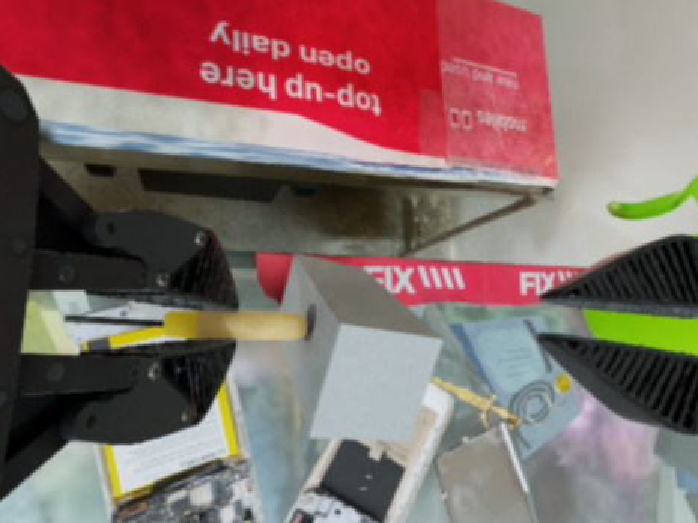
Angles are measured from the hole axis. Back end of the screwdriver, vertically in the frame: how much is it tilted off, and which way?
7°, down
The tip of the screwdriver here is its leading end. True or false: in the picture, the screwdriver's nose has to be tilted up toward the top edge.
False
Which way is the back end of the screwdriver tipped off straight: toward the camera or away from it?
The back end is tipped toward the camera.
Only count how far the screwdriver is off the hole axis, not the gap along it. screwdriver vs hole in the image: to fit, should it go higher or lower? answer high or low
high
